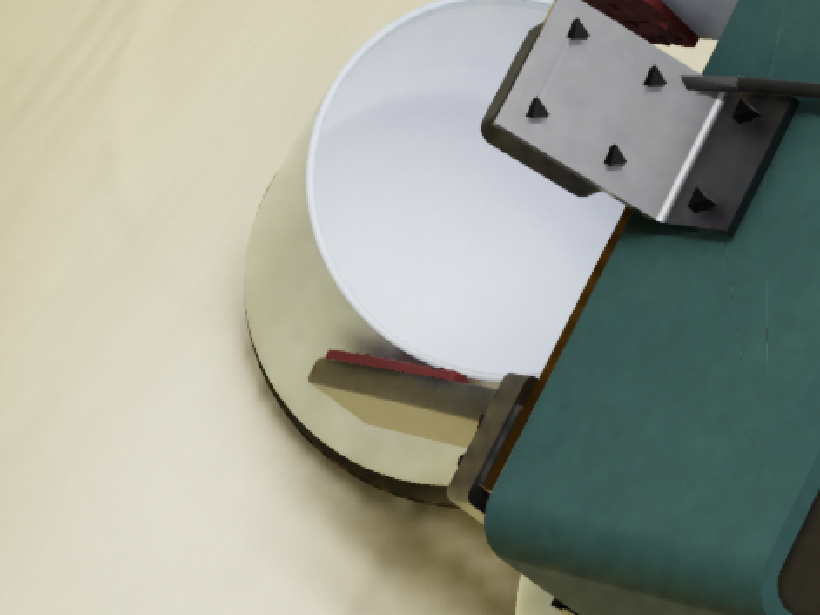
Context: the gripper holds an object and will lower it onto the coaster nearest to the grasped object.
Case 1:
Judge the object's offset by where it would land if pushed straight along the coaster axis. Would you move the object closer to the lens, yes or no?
No
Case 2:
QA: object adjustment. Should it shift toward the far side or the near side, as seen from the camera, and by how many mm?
Far side, 4.4 mm
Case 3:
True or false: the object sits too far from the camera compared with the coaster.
False
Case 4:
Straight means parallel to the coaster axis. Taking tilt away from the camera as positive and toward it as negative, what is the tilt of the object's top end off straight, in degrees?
-6°
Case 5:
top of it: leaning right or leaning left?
right
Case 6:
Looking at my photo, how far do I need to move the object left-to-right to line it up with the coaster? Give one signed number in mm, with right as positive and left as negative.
+6.9 mm
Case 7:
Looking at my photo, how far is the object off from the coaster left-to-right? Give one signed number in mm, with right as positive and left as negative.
-6.9 mm
